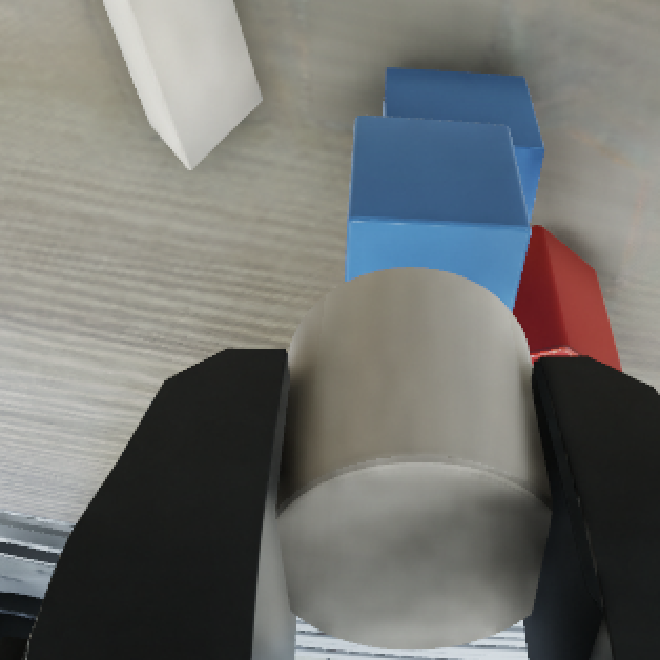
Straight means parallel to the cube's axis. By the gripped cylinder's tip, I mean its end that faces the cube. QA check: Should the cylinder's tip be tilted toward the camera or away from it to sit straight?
The tip should be tilted 11° toward the camera.
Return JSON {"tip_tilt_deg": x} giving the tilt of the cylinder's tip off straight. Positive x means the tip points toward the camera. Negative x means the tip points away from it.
{"tip_tilt_deg": -11}
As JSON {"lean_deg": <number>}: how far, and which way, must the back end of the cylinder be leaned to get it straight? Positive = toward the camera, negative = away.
{"lean_deg": -11}
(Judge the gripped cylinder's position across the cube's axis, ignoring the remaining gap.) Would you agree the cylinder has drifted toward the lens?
Yes
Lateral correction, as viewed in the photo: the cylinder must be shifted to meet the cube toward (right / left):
Right
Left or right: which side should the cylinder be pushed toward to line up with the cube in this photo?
right
